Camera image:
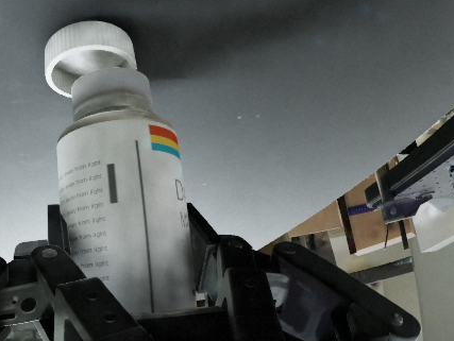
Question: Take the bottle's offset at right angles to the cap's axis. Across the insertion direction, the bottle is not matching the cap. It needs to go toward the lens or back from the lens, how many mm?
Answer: Toward the lens, 7 mm.
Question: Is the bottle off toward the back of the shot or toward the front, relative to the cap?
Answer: Toward the back
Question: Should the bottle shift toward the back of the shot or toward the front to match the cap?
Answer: Toward the front
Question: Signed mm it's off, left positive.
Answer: -8 mm
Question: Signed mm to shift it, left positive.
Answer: 8 mm
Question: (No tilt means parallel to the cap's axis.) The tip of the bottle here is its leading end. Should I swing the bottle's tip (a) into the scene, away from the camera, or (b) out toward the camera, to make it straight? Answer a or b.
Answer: a
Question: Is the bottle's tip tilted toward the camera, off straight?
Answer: Yes.
